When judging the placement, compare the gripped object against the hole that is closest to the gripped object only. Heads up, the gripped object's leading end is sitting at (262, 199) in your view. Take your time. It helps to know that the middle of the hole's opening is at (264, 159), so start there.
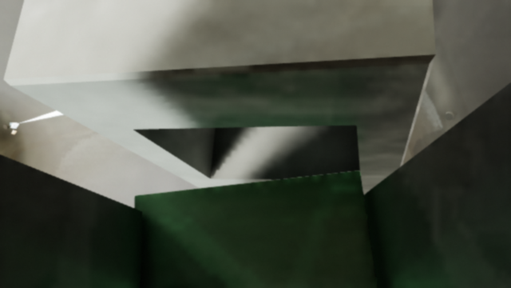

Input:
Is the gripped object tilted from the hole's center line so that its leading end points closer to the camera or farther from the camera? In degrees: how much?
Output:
0°
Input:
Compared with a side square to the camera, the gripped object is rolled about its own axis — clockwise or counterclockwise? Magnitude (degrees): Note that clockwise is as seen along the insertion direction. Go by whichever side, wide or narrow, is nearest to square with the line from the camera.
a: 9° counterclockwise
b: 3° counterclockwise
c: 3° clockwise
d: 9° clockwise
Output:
a
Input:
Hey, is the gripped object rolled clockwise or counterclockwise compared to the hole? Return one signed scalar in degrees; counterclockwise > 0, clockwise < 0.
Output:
-4
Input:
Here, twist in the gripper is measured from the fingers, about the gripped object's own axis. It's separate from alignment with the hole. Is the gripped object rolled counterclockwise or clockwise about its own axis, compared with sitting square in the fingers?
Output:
Counterclockwise
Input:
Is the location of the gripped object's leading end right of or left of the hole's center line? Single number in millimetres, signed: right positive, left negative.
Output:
+0.2
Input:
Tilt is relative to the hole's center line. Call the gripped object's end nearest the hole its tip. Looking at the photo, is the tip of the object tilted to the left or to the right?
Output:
To the left.
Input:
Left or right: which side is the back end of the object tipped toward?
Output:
Right
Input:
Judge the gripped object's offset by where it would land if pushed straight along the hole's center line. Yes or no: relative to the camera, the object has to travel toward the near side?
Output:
Yes
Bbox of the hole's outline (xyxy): [132, 125, 360, 180]
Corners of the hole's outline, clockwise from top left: (132, 129), (356, 125), (360, 180), (210, 178)
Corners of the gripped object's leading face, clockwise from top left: (133, 195), (360, 169), (351, 202), (202, 217)
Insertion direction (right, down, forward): [0.07, -0.96, 0.29]
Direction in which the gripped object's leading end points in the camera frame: [-0.08, -0.96, 0.28]
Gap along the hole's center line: 8.1 mm
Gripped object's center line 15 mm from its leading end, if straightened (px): (257, 277)
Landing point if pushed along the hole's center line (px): (264, 161)
